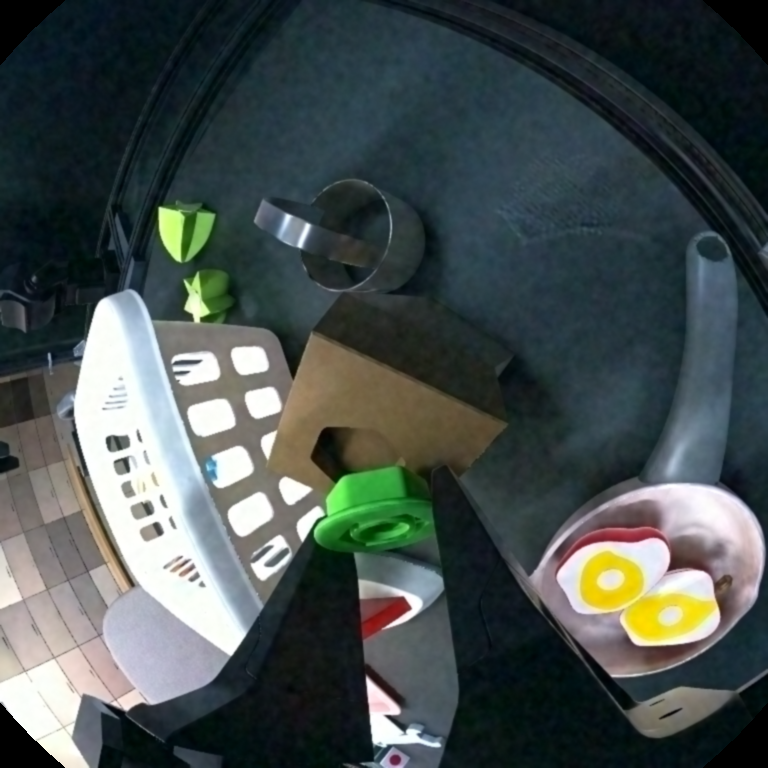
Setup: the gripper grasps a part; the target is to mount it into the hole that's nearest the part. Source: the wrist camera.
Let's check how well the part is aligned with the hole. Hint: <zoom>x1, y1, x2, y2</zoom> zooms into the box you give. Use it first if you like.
<zoom>220, 370, 500, 650</zoom>
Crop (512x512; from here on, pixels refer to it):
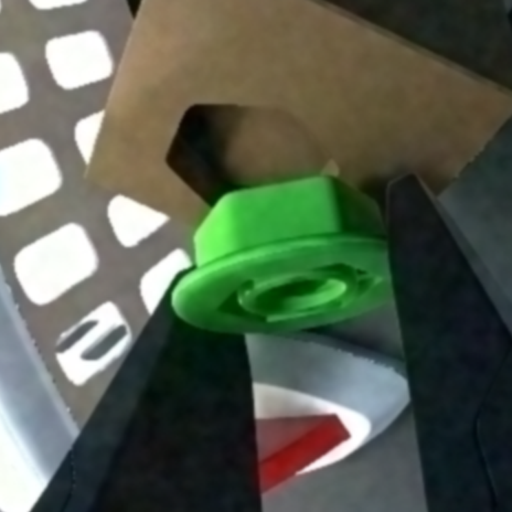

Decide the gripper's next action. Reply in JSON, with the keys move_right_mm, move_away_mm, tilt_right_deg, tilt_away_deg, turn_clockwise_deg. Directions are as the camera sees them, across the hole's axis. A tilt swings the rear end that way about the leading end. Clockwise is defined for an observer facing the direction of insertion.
{"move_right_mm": -7.3, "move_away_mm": 1.8, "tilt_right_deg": -20, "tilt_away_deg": -11, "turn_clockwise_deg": 0}

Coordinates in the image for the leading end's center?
(285, 219)

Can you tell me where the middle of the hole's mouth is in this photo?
(249, 166)

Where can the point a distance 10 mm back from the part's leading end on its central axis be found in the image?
(297, 283)

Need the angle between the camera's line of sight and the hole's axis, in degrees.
47°

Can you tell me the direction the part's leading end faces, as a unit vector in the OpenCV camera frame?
[-0.17, -0.72, 0.67]

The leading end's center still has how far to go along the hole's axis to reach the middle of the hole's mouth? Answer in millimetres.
10.3 mm

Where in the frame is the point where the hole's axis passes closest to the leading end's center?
(235, 215)

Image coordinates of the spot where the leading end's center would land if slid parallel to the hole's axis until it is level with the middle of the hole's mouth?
(295, 169)

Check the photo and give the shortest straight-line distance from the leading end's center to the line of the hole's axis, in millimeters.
7.5 mm
